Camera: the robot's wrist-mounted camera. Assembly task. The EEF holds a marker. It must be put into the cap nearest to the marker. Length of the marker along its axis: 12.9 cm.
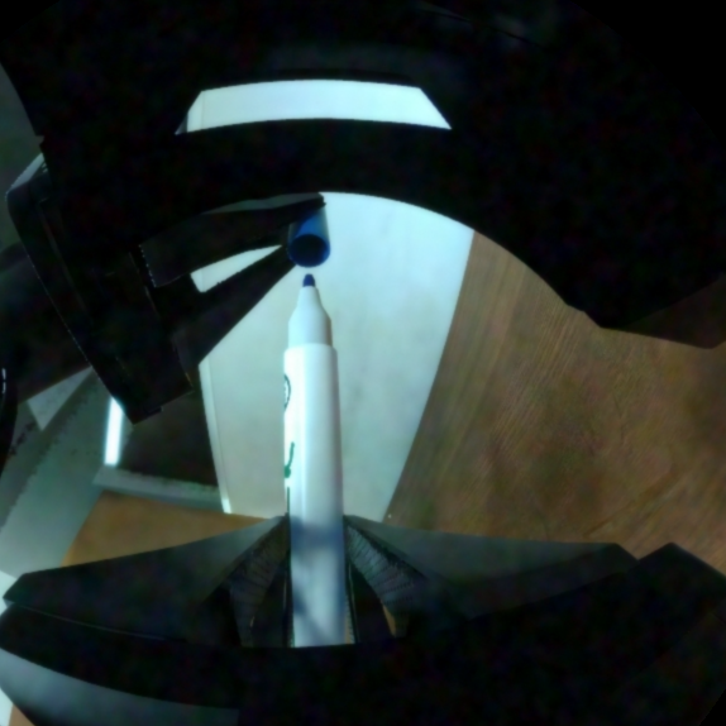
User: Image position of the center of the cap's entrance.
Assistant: (308, 250)
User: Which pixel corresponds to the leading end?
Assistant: (308, 274)
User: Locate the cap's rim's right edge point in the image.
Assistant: (328, 250)
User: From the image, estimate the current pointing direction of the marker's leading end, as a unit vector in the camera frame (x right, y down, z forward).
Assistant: [-0.03, -0.99, 0.16]
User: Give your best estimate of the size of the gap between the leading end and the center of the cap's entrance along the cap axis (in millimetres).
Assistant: 15 mm
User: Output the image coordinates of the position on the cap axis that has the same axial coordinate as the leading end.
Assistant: (308, 272)
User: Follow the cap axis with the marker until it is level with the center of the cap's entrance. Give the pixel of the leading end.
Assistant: (309, 251)
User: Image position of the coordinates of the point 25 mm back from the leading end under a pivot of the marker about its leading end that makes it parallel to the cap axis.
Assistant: (308, 326)
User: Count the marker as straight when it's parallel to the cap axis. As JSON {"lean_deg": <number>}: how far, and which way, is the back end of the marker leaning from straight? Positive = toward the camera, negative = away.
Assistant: {"lean_deg": -22}
